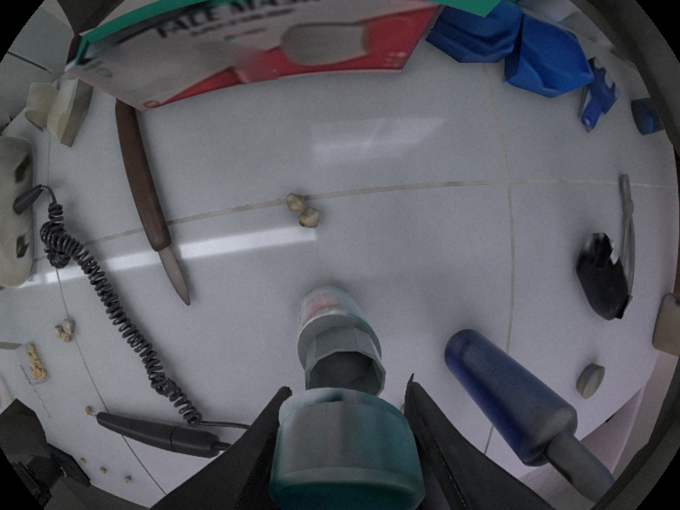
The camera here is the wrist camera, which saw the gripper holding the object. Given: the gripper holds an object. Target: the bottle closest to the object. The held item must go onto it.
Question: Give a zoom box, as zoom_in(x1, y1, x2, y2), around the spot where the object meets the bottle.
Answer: zoom_in(210, 210, 510, 510)
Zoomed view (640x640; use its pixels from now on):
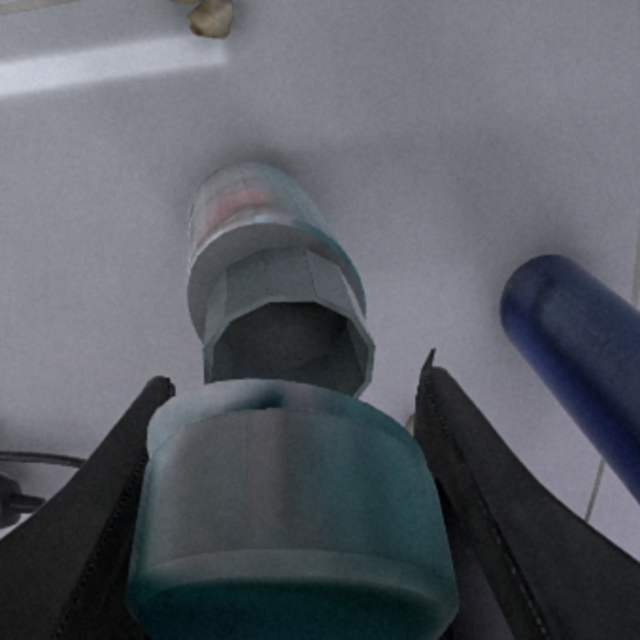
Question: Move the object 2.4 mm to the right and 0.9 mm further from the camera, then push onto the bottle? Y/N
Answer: No. Swing the object's tail end 8° to the right and 11° nearer to the camera, pivoting on its leading end. Then make that move, and guide it straight on.
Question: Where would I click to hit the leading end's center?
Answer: [287, 479]
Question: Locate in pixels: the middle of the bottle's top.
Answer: [289, 368]
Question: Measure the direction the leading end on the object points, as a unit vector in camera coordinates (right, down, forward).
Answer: [0.06, -0.33, 0.94]
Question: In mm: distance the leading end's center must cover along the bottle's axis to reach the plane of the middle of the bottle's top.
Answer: 28.1 mm
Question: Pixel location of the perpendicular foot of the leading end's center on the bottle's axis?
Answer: [306, 481]
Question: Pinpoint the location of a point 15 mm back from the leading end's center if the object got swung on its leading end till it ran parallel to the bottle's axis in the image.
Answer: [297, 564]
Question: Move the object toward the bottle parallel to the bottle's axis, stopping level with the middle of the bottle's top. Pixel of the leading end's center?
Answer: [275, 366]
